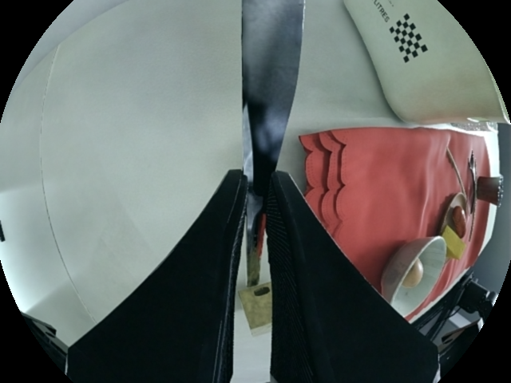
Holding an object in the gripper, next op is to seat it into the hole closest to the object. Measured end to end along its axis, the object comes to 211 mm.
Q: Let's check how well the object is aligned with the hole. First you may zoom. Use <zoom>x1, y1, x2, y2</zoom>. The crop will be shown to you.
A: <zoom>200, 220, 300, 320</zoom>
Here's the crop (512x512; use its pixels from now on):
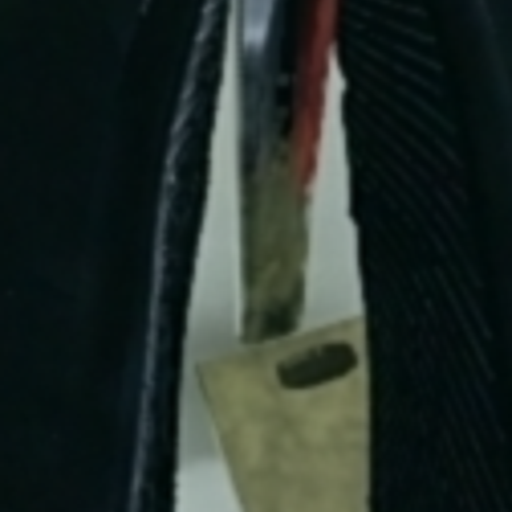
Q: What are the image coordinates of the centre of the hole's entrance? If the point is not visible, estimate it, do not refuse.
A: (316, 365)
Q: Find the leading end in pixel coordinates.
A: (269, 332)
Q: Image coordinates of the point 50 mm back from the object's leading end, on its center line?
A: (277, 208)
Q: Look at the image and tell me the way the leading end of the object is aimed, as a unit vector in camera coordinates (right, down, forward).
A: [-0.03, 0.74, 0.68]
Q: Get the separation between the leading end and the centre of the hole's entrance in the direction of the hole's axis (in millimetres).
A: 5.4 mm
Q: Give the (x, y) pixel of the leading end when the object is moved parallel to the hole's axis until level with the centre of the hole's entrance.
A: (270, 345)
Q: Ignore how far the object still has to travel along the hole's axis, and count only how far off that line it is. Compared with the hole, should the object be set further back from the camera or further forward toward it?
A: Further forward
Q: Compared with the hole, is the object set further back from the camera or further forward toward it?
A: Further back
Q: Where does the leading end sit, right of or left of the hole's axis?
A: left
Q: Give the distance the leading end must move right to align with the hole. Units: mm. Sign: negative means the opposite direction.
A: 7.8
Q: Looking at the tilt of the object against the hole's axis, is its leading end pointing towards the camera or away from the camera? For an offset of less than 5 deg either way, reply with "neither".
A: away
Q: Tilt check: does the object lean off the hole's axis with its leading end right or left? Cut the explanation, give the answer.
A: left
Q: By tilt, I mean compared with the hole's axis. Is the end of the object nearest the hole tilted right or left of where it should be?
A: left
